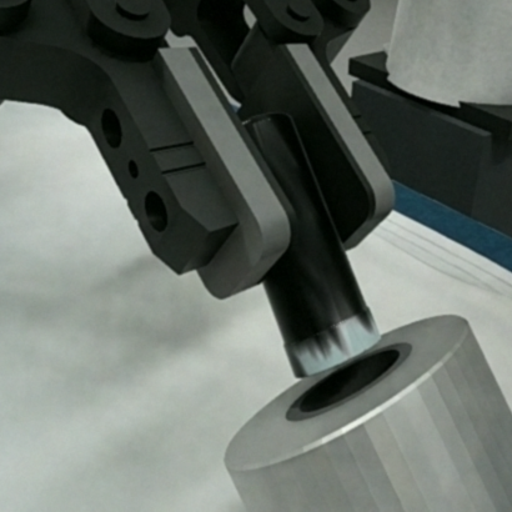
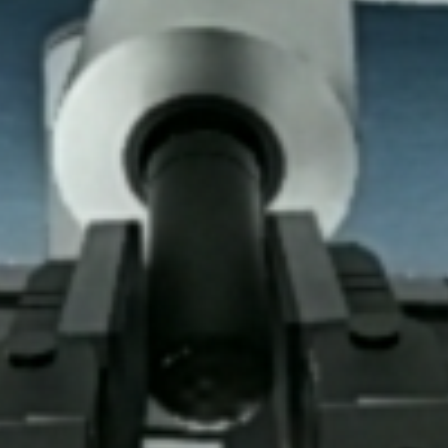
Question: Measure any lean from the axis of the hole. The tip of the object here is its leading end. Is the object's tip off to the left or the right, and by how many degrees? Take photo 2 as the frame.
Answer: The left, 6°
